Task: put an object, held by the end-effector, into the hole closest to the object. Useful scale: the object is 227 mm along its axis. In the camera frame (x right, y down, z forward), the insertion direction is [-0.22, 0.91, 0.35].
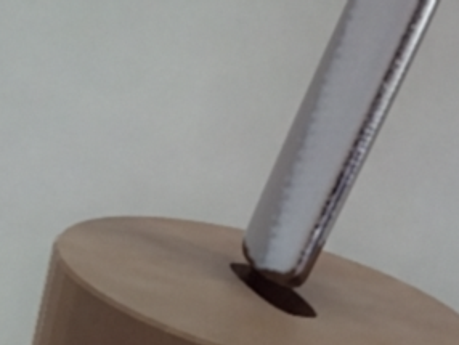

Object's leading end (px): (267, 272)
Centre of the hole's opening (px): (271, 289)
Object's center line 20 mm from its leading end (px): (324, 146)
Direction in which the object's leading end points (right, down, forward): [-0.38, 0.88, 0.29]
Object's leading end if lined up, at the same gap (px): (274, 279)
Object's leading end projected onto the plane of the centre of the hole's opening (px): (264, 281)

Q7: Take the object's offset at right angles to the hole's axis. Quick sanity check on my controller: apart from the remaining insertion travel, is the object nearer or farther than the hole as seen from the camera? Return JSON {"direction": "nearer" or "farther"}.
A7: {"direction": "farther"}

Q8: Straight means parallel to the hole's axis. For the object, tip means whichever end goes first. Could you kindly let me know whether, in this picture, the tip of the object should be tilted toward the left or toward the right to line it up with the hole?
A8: The tip should be tilted toward the right.

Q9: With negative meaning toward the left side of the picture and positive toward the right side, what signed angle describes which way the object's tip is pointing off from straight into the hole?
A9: -9°

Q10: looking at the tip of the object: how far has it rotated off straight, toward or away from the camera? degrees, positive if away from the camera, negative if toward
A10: -5°

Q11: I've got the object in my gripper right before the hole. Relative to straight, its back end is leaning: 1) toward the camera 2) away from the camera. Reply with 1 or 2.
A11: 2
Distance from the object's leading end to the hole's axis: 3.1 mm
